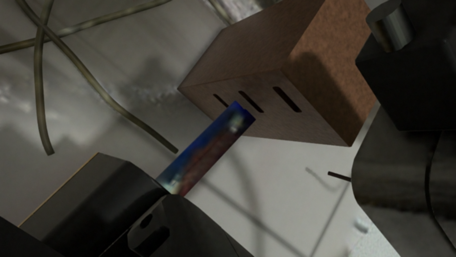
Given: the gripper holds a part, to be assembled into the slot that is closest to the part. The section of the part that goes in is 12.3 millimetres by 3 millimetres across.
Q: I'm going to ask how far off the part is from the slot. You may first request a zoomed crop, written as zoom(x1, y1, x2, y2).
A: zoom(120, 60, 290, 230)
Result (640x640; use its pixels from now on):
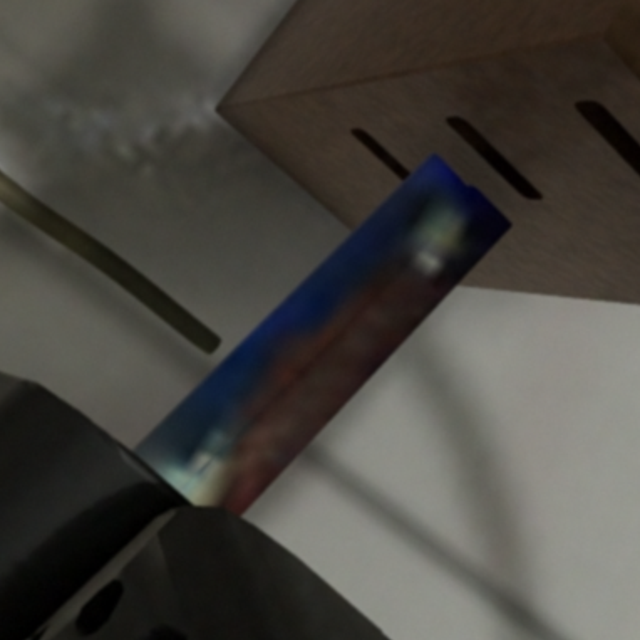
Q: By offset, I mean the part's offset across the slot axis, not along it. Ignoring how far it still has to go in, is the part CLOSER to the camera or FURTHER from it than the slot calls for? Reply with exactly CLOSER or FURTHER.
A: FURTHER
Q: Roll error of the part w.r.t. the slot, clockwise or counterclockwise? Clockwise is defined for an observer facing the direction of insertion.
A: Counterclockwise
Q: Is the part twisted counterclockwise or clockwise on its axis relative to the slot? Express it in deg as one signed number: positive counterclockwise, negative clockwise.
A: 8
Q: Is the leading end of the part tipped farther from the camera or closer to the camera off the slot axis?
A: Closer
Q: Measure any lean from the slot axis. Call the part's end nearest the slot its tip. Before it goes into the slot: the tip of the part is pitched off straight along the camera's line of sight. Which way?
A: Toward the lens
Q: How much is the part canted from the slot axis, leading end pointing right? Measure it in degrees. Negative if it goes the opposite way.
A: 10
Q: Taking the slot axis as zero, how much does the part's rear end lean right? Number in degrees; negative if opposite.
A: -10
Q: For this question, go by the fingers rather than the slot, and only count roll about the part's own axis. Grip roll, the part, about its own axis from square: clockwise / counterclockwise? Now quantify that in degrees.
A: 7 deg counterclockwise
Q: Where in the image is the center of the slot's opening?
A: (494, 159)
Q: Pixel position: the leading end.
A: (475, 187)
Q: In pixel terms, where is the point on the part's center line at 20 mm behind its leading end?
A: (336, 329)
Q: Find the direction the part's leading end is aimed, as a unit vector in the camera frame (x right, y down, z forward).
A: [0.69, -0.72, 0.08]
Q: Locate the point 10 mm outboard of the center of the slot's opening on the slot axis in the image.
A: (442, 238)
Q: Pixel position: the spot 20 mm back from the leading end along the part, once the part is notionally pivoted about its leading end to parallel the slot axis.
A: (366, 349)
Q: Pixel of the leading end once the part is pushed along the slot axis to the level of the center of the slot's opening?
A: (489, 164)
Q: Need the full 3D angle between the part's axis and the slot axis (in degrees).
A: 15
